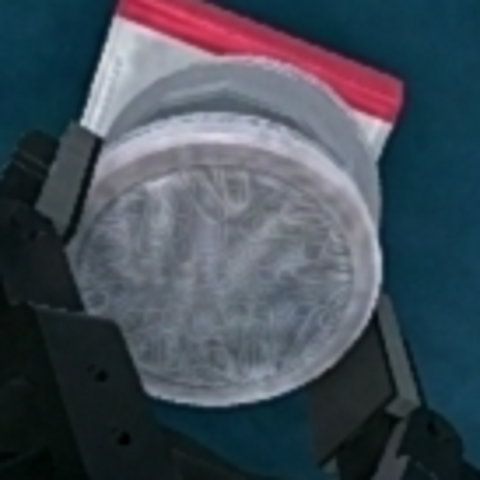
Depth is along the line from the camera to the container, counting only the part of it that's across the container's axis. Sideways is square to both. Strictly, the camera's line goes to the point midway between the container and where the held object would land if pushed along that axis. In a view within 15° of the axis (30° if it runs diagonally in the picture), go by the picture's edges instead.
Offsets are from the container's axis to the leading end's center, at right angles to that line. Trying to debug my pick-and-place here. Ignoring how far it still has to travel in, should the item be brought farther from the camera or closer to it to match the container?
Closer
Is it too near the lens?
No
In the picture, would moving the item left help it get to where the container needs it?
Yes
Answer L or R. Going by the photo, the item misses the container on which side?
R
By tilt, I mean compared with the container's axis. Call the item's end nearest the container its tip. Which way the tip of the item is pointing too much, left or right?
It points too much to the left.
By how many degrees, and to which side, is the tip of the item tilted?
14° to the left
